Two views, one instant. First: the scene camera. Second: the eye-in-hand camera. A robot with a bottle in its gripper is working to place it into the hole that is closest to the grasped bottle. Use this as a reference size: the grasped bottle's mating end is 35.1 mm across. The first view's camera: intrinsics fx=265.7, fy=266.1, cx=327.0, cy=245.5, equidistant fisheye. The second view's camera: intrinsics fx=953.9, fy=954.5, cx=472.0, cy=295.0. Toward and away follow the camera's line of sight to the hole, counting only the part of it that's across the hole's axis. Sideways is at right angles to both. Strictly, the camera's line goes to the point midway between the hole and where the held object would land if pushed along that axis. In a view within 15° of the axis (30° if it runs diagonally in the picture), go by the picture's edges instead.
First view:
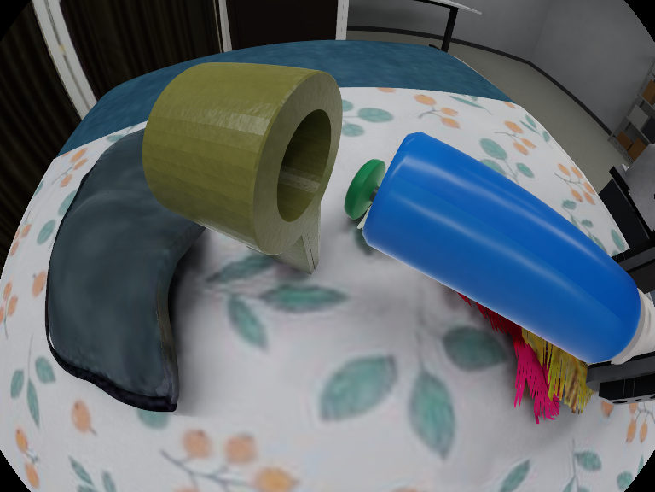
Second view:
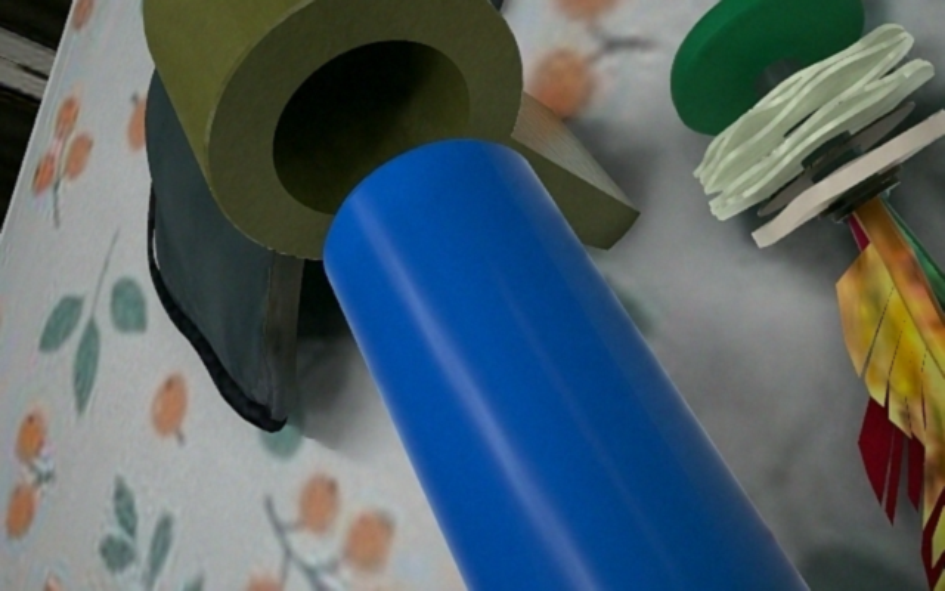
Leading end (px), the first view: [386, 184]
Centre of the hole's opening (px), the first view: [307, 166]
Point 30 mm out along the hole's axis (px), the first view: [403, 198]
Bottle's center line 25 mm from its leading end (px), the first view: [465, 225]
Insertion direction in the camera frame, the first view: [-0.92, -0.36, 0.19]
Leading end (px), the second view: [426, 216]
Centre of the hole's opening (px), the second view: [374, 133]
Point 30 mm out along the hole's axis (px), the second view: [448, 247]
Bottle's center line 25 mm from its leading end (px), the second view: [495, 342]
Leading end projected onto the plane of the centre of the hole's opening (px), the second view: [367, 125]
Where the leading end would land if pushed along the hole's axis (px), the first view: [308, 159]
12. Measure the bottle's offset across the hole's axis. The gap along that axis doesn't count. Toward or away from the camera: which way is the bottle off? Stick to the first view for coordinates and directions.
Toward the camera
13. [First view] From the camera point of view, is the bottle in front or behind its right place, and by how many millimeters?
In front, 1.1 mm
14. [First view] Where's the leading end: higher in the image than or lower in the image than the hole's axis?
Higher
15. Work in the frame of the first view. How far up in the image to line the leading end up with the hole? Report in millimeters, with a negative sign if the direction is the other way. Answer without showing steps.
-2.2
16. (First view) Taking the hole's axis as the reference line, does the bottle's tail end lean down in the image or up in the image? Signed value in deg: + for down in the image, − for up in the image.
6
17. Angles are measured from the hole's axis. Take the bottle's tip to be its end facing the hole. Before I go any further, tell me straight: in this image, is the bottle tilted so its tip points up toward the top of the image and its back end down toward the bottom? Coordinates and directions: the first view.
Yes
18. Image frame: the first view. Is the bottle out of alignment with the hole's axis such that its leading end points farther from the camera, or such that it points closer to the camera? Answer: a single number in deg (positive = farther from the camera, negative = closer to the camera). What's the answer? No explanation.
1
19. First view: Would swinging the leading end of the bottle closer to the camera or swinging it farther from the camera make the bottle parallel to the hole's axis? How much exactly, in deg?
1° closer
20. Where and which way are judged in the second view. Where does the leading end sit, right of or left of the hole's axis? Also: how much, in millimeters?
0.3 mm left
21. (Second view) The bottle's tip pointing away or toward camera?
toward
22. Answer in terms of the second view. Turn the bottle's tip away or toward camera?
away
